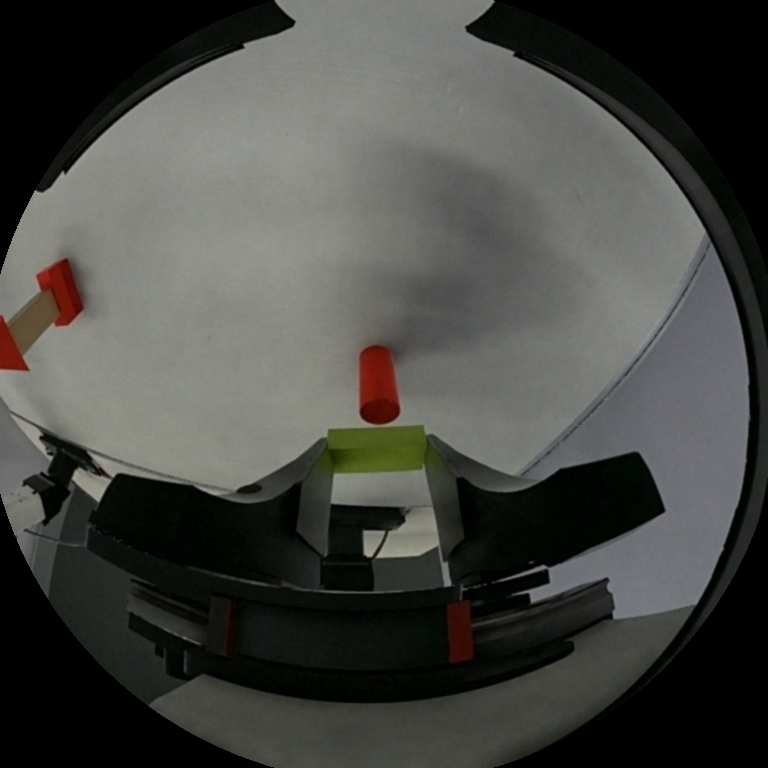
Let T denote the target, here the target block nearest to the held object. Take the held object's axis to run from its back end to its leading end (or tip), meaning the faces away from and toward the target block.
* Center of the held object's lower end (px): (376, 441)
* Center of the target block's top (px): (380, 412)
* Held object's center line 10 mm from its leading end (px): (377, 456)
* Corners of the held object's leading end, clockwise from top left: (327, 428), (423, 424), (419, 451), (335, 454)
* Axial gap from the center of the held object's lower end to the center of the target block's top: 18.5 mm
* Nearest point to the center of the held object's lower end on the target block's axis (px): (382, 439)
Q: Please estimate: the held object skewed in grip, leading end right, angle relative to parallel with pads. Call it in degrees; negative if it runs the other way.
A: 0
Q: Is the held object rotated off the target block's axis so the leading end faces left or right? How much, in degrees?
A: Right, 1 degree
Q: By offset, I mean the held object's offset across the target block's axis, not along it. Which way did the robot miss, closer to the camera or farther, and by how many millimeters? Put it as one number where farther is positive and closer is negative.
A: +1.8 mm
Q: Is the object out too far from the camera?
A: Yes
